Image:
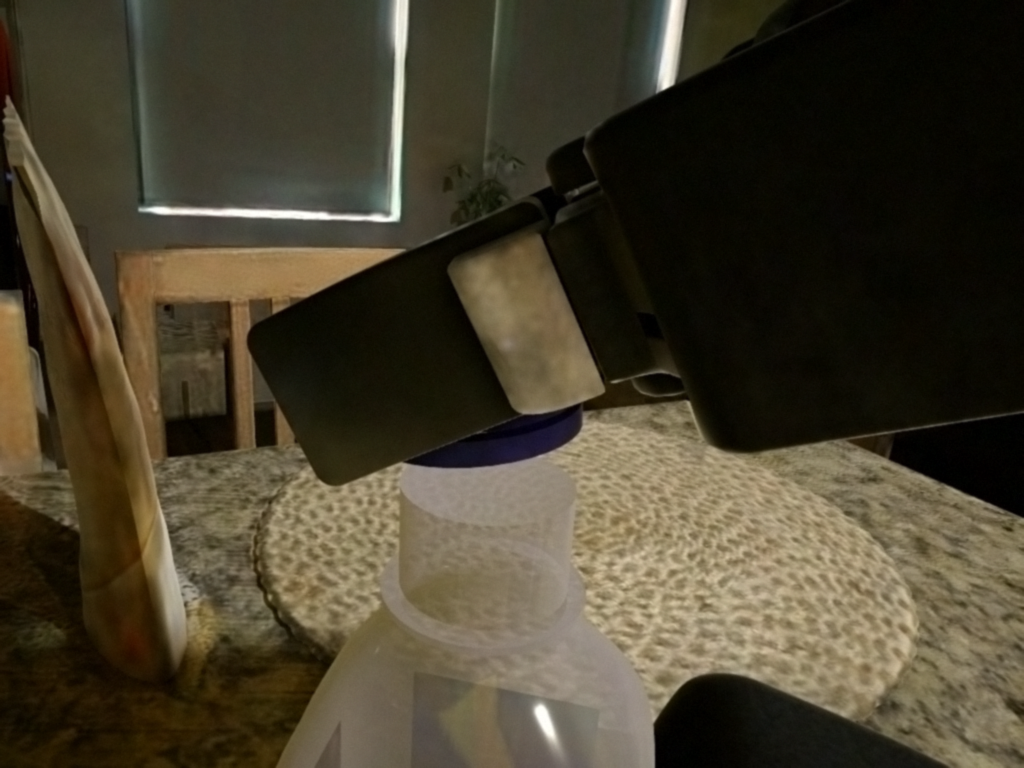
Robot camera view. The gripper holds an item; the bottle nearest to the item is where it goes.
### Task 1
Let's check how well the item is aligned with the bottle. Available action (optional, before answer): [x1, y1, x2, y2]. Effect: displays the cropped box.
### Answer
[290, 250, 650, 610]
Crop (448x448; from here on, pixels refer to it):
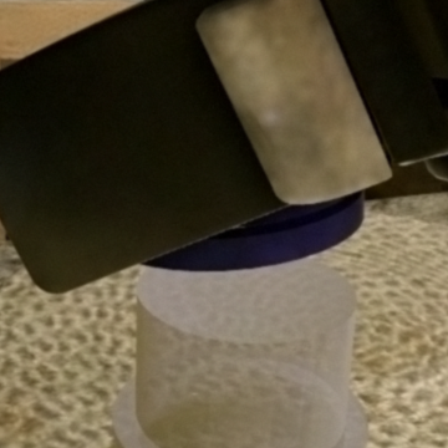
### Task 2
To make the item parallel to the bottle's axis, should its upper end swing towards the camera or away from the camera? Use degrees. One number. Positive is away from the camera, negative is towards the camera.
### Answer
-0.8
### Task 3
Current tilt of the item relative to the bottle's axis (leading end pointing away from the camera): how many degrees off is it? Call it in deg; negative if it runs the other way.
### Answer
-0.8
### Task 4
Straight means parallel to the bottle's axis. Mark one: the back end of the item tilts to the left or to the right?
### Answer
left
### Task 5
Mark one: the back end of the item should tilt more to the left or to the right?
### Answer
right
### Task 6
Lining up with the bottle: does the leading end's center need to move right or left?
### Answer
right
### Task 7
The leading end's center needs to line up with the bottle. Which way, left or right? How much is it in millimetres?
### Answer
2.5 mm right
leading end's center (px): (231, 218)
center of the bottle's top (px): (247, 288)
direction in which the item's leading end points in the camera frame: [0.05, 0.95, 0.29]
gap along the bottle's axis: 8.5 mm
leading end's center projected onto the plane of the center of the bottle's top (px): (226, 285)
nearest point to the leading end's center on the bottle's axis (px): (252, 221)
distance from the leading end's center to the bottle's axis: 2.5 mm
